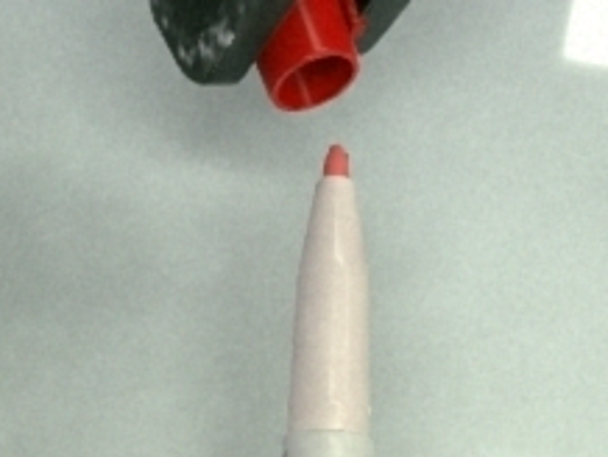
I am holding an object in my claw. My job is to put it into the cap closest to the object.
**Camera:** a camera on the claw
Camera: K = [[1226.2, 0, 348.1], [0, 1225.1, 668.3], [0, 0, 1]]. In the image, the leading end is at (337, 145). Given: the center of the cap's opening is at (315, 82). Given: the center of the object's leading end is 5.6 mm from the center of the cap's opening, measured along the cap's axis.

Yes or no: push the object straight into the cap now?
No. Tilt the object's tail end 22° right, pivoting on its leading end. Move the object 3.9 mm toward the camera. Then slide it straight in.
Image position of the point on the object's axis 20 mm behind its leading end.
(331, 324)
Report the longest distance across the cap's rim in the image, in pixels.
82 px
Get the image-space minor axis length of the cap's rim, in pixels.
42 px
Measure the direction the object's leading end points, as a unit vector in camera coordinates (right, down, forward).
[0.03, -1.00, 0.01]
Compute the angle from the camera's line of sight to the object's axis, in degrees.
66°
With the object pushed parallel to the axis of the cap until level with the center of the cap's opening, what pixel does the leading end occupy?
(319, 99)
